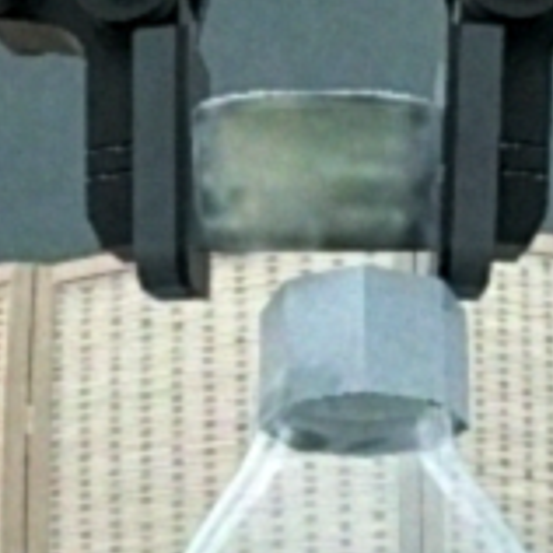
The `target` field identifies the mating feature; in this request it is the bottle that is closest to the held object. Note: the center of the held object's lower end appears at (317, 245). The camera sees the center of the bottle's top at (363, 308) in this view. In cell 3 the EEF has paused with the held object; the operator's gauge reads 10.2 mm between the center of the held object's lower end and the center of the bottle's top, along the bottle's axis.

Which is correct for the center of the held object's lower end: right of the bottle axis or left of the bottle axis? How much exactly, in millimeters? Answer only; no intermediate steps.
5.8 mm left
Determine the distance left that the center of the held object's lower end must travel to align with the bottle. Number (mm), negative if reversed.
-5.8
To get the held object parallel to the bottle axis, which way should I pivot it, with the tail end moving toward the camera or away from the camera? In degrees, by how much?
33° away
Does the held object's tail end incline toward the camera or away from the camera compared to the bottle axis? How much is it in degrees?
33° toward
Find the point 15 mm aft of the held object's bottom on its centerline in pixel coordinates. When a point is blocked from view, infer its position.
(317, 142)
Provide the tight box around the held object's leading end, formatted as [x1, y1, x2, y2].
[193, 239, 441, 253]
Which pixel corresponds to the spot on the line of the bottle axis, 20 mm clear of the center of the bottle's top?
(361, 190)
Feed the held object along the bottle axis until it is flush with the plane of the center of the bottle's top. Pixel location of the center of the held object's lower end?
(317, 308)
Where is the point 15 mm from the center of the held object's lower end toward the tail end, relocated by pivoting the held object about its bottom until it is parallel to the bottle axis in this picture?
(316, 160)
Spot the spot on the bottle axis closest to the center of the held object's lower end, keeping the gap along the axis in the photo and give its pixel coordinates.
(362, 246)
